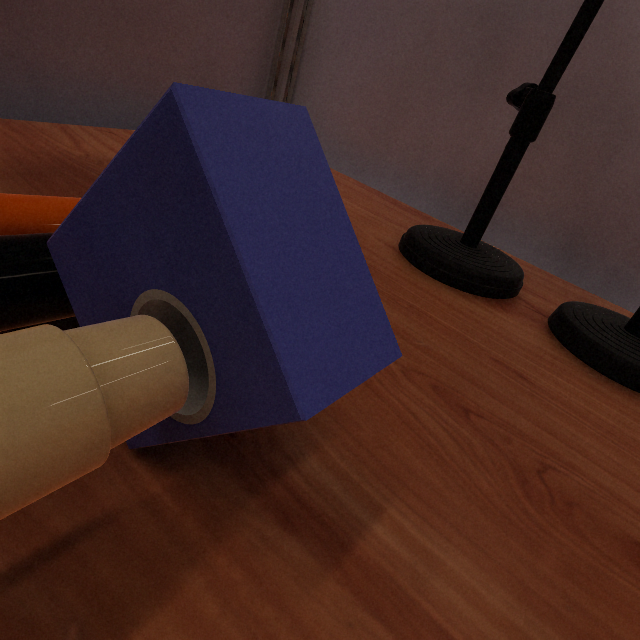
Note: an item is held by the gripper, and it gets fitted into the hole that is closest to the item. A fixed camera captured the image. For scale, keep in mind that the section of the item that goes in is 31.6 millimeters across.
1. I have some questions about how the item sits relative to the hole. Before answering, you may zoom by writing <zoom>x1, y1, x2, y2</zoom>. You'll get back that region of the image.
<zoom>0, 150, 360, 510</zoom>
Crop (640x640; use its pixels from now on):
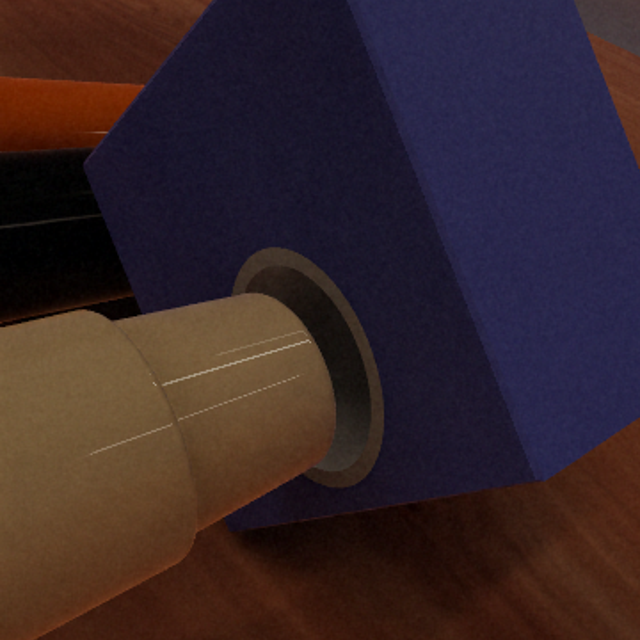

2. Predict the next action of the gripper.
Move the item 7.5 mm away from the camera. Then push it straight in.

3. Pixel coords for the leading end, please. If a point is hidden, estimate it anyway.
(282, 379)

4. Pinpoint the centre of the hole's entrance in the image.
(300, 370)

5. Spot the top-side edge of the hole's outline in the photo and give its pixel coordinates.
(261, 269)

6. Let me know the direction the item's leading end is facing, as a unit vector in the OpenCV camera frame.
[0.60, -0.25, 0.76]

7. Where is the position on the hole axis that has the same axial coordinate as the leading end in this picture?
(256, 386)

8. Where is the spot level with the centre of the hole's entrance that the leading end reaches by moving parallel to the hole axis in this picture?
(326, 363)
